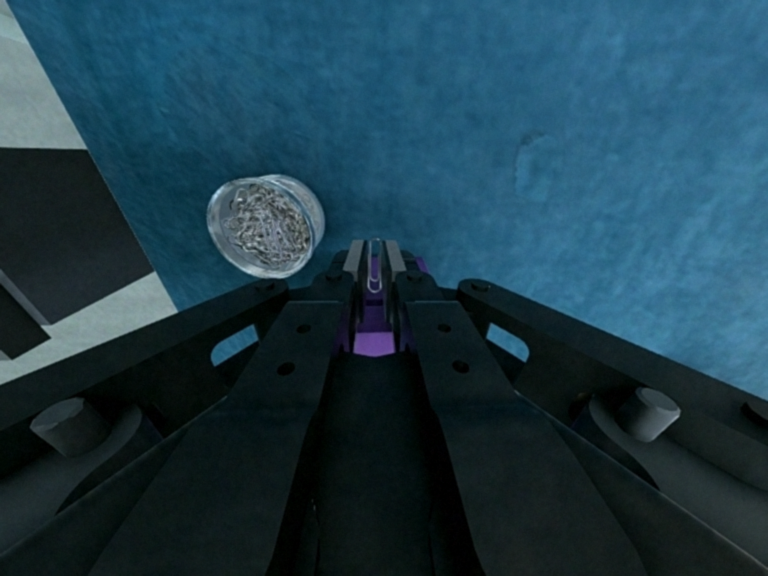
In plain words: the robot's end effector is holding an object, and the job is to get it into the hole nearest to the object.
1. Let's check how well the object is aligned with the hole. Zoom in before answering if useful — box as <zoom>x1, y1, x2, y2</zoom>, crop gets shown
<zoom>310, 230, 420, 340</zoom>
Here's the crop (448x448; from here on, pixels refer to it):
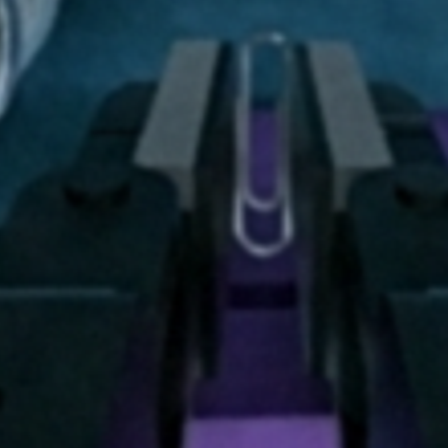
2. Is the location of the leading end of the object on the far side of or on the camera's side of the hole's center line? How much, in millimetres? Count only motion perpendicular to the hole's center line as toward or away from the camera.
Far side, 0.2 mm
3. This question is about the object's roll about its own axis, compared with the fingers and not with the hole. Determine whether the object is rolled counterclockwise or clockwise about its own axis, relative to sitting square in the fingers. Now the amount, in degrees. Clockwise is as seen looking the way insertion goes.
Can't tell exactly from this view: somewhere between 37° clockwise and 6° clockwise. A closer look or another angle would help.
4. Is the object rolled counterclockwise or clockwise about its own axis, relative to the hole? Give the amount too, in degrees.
Can't tell exactly from this view: somewhere between 29° clockwise and 2° counterclockwise. I'd look again from closer, or from another side.
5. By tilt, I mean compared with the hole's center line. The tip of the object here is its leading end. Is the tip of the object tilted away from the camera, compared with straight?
No
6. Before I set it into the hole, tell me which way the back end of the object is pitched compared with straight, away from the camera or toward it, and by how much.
Away from the camera by 9°
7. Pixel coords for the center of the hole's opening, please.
(249, 296)
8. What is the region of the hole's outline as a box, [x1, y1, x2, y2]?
[199, 282, 299, 310]
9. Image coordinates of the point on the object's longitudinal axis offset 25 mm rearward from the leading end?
(263, 64)
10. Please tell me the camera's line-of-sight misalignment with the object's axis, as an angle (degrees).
68°
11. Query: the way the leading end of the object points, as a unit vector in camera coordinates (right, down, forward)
[-0.02, 0.93, 0.36]
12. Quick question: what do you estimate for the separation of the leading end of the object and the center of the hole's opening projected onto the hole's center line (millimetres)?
6.4 mm
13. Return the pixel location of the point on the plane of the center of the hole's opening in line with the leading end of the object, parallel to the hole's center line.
(263, 294)
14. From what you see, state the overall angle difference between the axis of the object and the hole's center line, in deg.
9°
